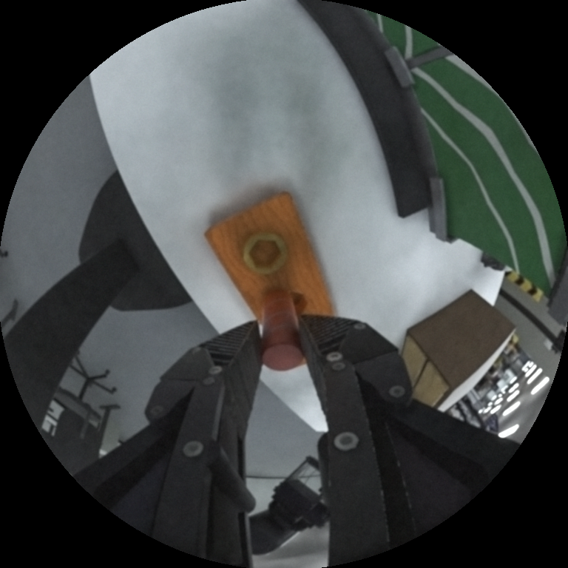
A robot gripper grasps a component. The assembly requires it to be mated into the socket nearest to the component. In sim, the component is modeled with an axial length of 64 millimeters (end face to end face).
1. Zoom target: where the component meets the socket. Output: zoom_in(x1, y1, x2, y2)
zoom_in(210, 260, 350, 400)
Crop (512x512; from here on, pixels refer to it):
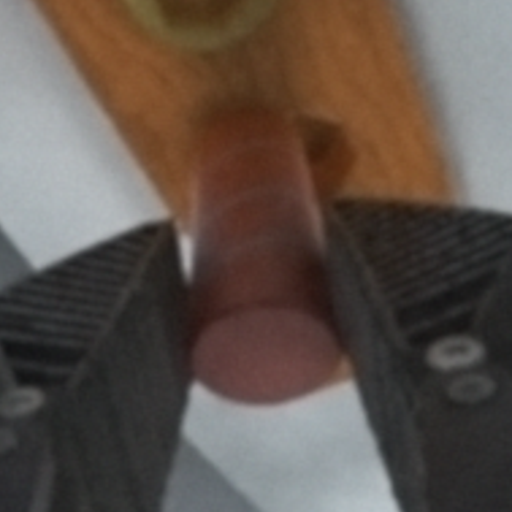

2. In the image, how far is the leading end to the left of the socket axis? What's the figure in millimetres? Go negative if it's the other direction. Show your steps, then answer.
Leading end at (248, 151), socket at (298, 163)
Gap along the axis ≈ 2.0 mm
Pushed straight in, it lands at (247, 145)
Its miss has a component of 44.1 px to the left
Scale that way ≈ 4.35 px/mm
Offset = 44.1 / 4.35 = 10.1 mm
Answer: +10.1

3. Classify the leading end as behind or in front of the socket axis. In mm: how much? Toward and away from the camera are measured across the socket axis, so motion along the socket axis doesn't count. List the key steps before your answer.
Leading end at (248, 151), socket at (298, 163)
Gap along the axis ≈ 2.0 mm
Pushed straight in, it lands at (247, 145)
Its miss has a component of 31.4 px toward the viewer
Scale that way ≈ 3.48 px/mm
Offset = 31.4 / 3.48 = 9.0 mm
Answer: 9.0 mm in front

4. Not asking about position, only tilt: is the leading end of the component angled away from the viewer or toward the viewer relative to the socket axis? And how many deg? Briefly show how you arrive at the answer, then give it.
Leading end at (248, 151)
50 mm back along its center line: (260, 300)
If it were straight, that would be at (290, 316)
The difference has a component of 21.5 px toward the viewer
At about 3.9 px/mm, that's 21.5 / 3.9 = 5.5 mm
Its rear end leans asin(5.5 / 50) = 6° that way, so its leading end points away from the viewer
Answer: 6° away

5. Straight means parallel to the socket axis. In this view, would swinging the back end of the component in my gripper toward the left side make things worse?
Yes

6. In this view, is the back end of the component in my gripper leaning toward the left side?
Yes

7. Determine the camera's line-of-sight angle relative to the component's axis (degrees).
30

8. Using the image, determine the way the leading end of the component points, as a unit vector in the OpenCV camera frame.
[-0.07, -0.42, 0.90]

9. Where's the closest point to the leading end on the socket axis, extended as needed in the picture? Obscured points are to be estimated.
(300, 168)

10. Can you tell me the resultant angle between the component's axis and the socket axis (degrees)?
8
